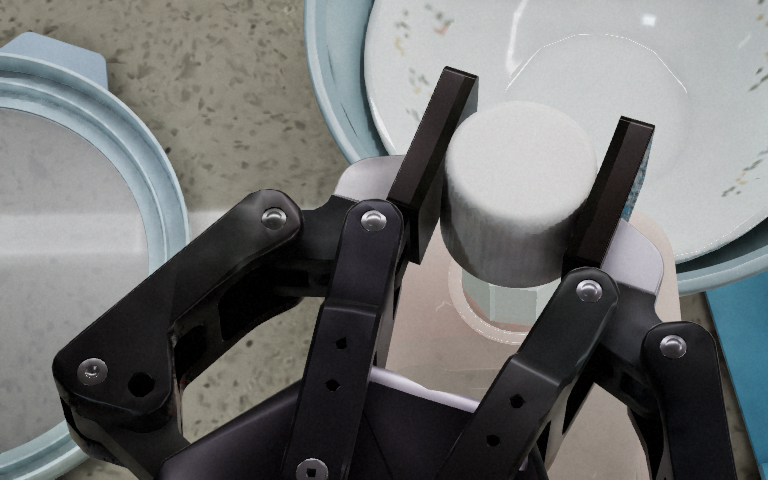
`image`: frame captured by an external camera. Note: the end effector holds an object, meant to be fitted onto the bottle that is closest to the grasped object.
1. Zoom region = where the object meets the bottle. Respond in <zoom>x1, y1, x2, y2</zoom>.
<zoom>400, 110, 690, 400</zoom>
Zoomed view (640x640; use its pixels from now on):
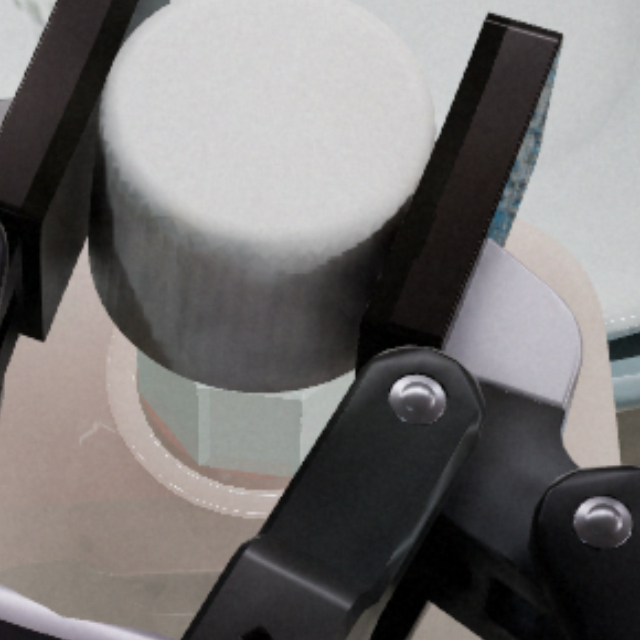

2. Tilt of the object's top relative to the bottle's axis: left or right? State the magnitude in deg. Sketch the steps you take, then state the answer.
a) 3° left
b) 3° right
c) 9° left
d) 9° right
Lower end at (254, 254)
20 mm back along its center line: (267, 134)
If it were straight, that would be at (255, 162)
The difference has a component of 11.4 px right
At about 10.94 px/mm, that's 11.4 / 10.94 = 1.0 mm
Its top leans asin(1.0 / 20) = 3° that way, so its lower end points left
Answer: b

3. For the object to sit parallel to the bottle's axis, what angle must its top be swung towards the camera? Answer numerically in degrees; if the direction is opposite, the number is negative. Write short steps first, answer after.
If it were straight, the object would be seen about 25° from end-on
It's seen about 33° from end-on
Its top leans 33 - 25 = 8° away from the camera, so its lower end points towards the camera
Answer: 8

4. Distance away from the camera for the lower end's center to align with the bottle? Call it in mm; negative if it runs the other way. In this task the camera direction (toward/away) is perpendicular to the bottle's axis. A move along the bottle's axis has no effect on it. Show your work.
Lower end at (254, 254), bottle at (267, 278)
Gap along the axis ≈ 15.5 mm
Pushed straight on, it lands at (253, 320)
Its miss has a component of 42.1 px towards the camera
Scale that way ≈ 9.21 px/mm
Offset = 42.1 / 9.21 = 4.6 mm
Answer: 4.6

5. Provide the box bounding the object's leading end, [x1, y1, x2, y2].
[87, 117, 421, 396]

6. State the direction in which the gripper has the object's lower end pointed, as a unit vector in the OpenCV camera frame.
[0.00, 0.54, 0.84]

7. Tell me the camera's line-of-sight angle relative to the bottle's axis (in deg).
24°

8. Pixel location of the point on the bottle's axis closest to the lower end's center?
(269, 211)
